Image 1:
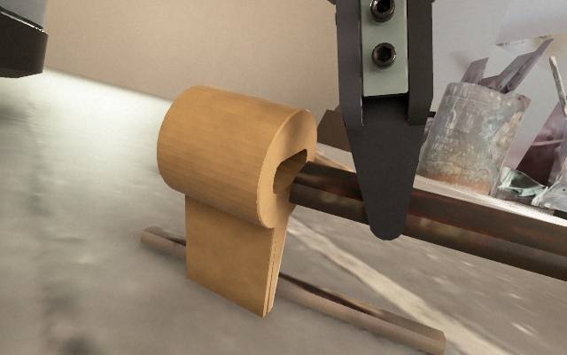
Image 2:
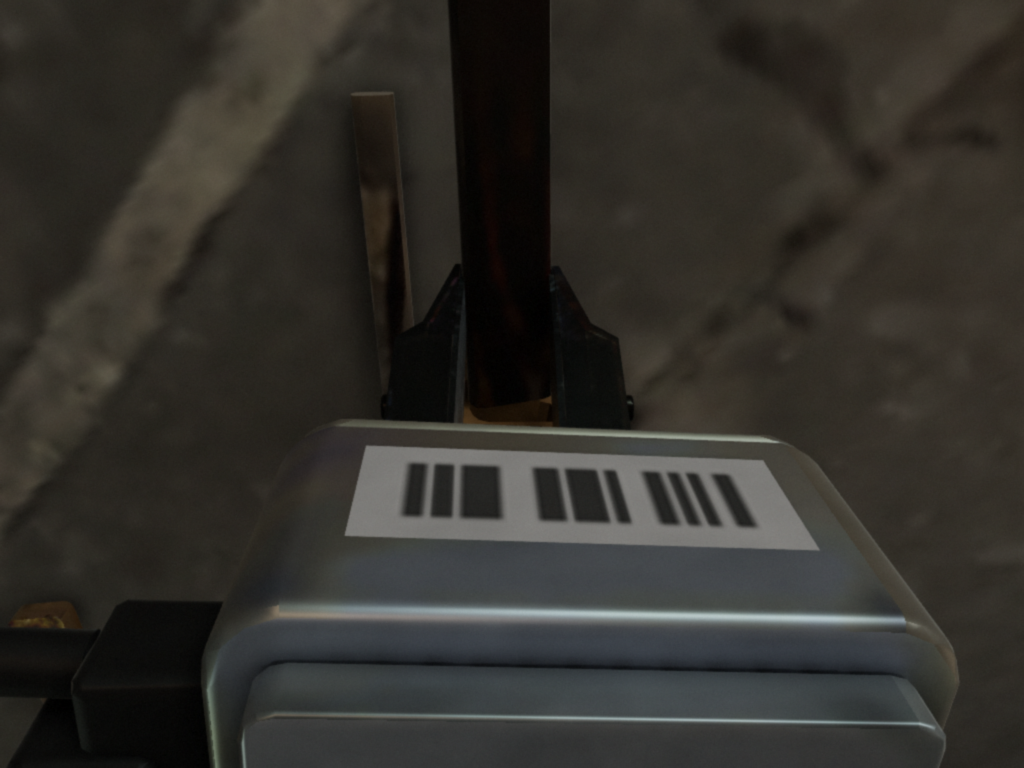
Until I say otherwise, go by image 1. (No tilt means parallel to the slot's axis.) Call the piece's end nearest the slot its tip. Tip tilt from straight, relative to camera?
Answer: 10° toward the camera.
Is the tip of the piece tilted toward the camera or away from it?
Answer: toward
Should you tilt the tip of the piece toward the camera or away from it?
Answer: away
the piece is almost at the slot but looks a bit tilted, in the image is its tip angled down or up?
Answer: its tip is angled down.
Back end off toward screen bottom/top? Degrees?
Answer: Toward screen top, 3°
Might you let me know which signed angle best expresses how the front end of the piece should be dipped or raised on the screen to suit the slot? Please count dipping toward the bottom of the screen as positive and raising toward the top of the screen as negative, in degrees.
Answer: -3°
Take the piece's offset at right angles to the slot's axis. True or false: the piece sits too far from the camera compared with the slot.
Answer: True
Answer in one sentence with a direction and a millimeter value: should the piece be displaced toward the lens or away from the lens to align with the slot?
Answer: It should be displaced 2 mm toward the lens.
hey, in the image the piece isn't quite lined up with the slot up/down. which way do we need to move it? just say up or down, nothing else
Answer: up
